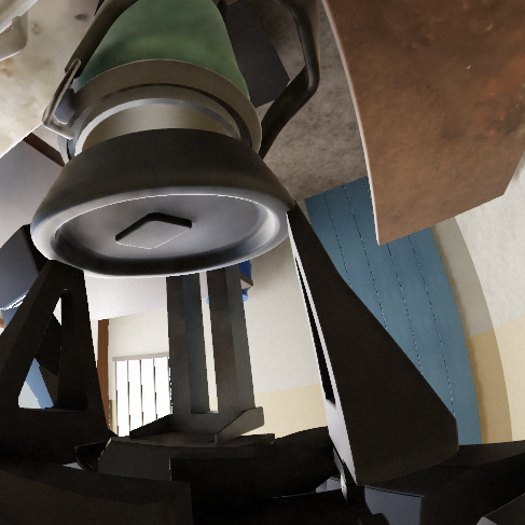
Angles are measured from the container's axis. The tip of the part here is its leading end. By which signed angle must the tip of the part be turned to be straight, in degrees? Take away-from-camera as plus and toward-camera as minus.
+7.5°
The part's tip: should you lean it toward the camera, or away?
away
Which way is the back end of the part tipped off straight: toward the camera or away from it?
The back end is tipped away from the camera.
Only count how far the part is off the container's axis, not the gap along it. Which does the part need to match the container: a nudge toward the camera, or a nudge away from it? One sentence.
It needs a nudge away from the camera.
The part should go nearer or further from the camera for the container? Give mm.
Further, 7.0 mm.
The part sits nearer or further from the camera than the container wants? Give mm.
Nearer, 7.0 mm.
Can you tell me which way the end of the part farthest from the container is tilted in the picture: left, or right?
Right
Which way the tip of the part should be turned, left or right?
It should be turned to the right.
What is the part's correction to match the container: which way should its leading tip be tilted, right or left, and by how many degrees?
Right, 3.3 degrees
